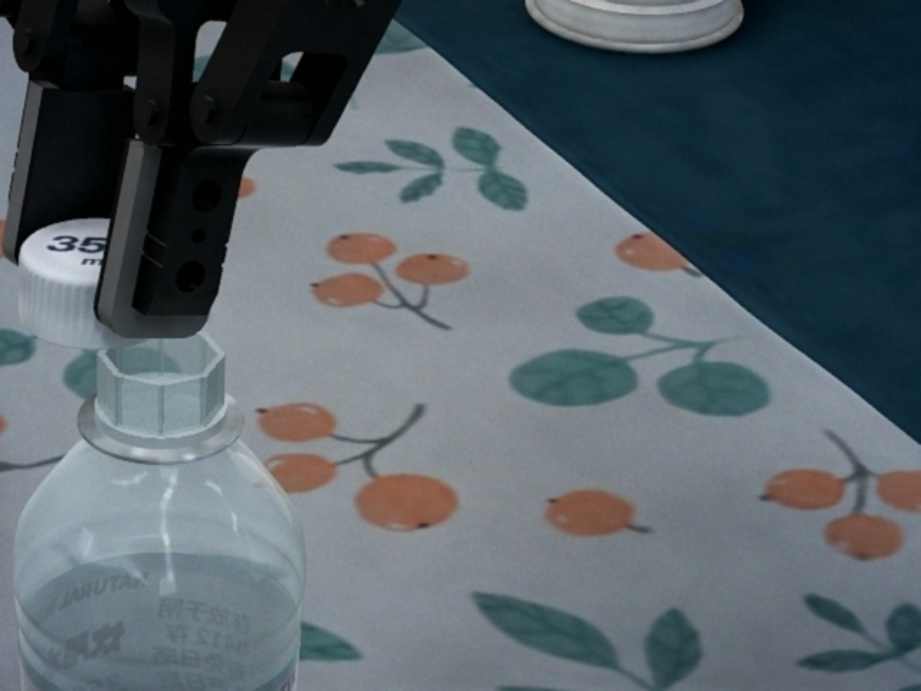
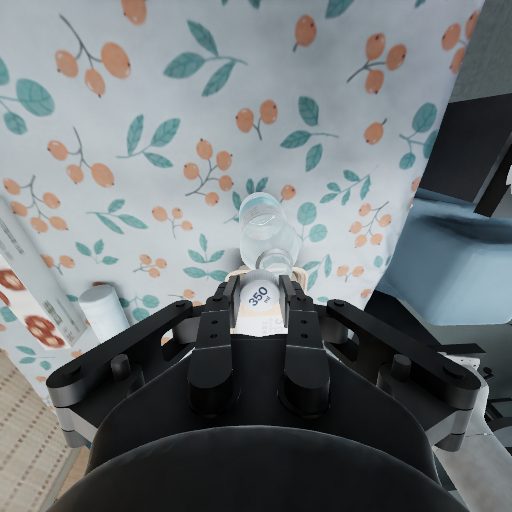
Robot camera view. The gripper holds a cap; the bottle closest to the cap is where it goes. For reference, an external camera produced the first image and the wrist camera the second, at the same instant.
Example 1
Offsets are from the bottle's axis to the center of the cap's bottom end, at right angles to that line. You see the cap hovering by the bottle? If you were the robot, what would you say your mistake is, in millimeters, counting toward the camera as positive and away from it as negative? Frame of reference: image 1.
-9.7 mm
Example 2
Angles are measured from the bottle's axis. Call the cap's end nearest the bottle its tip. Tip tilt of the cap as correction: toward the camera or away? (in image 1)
As correction, the tip should be tilted 2° away from the camera.
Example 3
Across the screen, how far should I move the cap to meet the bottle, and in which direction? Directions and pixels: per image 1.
12.5 mm to the right
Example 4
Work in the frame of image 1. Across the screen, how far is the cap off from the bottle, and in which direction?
12.5 mm to the left
